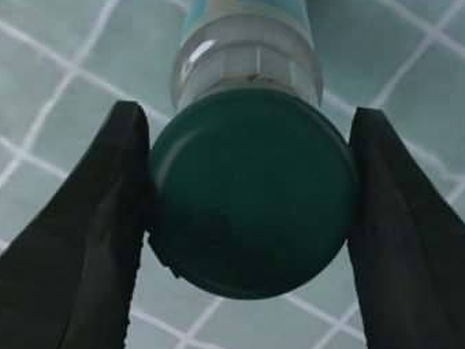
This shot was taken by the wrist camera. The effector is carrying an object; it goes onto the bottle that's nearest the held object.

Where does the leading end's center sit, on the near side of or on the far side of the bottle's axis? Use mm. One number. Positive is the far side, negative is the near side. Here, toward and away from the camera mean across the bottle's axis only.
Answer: 0

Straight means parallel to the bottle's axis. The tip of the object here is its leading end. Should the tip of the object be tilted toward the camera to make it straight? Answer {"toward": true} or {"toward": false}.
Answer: {"toward": true}

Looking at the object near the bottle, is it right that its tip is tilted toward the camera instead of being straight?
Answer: No

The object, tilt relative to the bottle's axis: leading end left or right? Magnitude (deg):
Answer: 0°

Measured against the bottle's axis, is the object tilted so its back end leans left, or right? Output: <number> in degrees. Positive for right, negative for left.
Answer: 0

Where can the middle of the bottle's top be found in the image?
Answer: [248, 136]

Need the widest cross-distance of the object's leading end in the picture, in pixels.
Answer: 170

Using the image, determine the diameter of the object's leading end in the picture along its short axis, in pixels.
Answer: 164

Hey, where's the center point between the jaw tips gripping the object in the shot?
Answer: [249, 140]

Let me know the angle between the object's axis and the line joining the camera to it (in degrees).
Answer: 15

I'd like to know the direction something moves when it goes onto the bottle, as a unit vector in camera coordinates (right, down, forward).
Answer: [-0.02, -0.39, 0.92]

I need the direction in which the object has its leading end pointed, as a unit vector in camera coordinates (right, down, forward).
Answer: [-0.02, -0.15, 0.99]

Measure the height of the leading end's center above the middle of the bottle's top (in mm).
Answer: 12

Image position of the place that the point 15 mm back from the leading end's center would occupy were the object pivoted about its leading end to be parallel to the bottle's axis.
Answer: [247, 207]

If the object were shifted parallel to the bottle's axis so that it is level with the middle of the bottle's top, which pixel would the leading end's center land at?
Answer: [247, 136]
